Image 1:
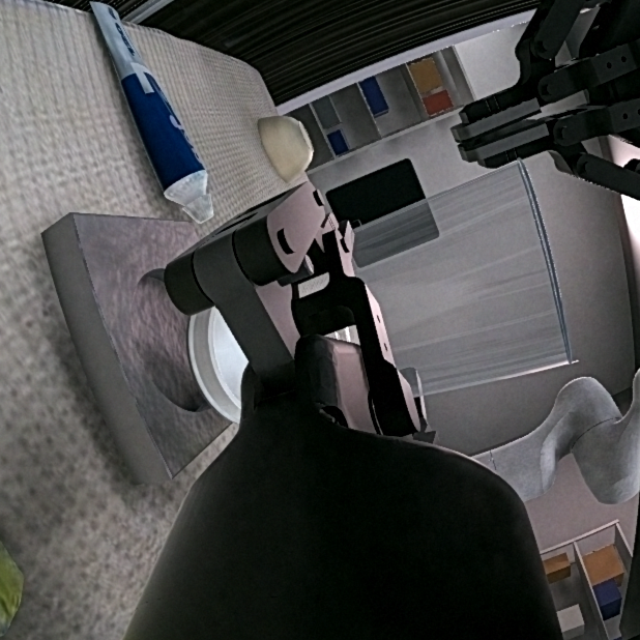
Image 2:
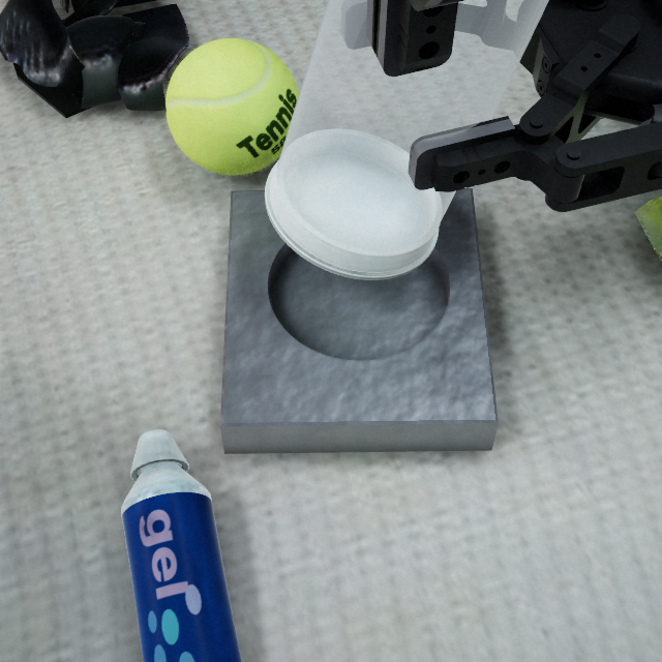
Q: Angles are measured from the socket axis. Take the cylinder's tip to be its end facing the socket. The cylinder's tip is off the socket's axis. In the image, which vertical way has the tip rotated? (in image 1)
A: Up
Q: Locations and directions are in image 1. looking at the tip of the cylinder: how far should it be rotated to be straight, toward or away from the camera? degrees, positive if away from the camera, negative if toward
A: -15°
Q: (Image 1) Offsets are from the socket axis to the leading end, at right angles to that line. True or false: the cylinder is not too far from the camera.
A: False
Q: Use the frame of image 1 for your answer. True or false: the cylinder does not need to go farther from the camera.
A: True
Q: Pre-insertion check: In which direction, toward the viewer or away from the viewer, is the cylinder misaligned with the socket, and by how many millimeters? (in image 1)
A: Away from the viewer, 4.1 mm
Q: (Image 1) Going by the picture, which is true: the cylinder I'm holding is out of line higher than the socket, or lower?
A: lower
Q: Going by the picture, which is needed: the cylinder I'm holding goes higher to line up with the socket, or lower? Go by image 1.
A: higher
